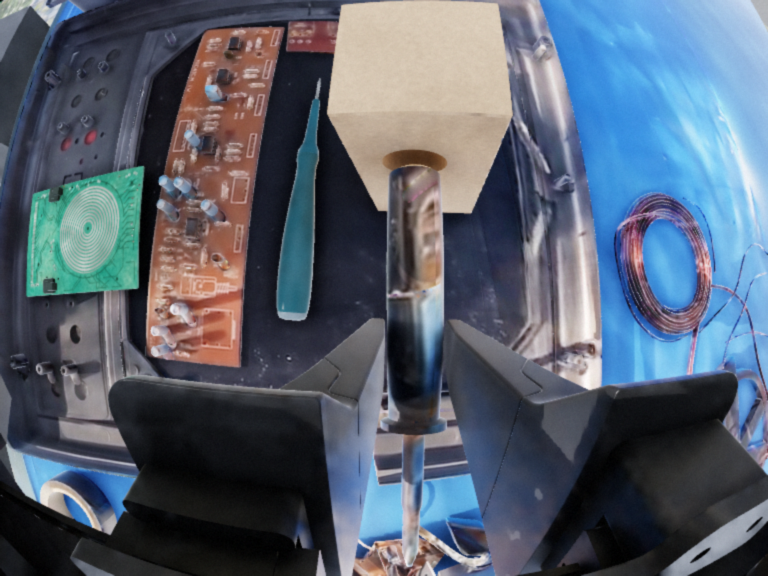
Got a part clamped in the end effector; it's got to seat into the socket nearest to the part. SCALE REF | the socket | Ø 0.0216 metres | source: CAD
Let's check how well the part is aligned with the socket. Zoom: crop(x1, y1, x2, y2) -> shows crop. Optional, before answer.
crop(290, 90, 540, 340)
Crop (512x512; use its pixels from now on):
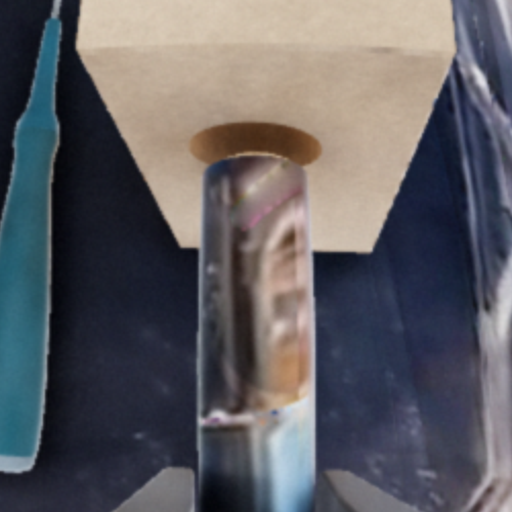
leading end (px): (254, 171)
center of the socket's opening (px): (255, 149)
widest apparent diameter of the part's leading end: 106 px
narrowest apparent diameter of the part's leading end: 47 px
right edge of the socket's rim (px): (322, 151)
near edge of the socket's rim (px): (255, 121)
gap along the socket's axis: 0.0036 m
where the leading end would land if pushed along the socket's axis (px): (255, 150)
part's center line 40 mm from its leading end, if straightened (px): (246, 420)
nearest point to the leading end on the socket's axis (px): (254, 169)

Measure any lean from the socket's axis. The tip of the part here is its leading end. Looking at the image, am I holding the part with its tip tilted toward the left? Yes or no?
Yes

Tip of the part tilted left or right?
Left

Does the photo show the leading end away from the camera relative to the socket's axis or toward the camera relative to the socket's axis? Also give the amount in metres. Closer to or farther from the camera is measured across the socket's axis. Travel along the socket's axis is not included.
away, 0.0006 m
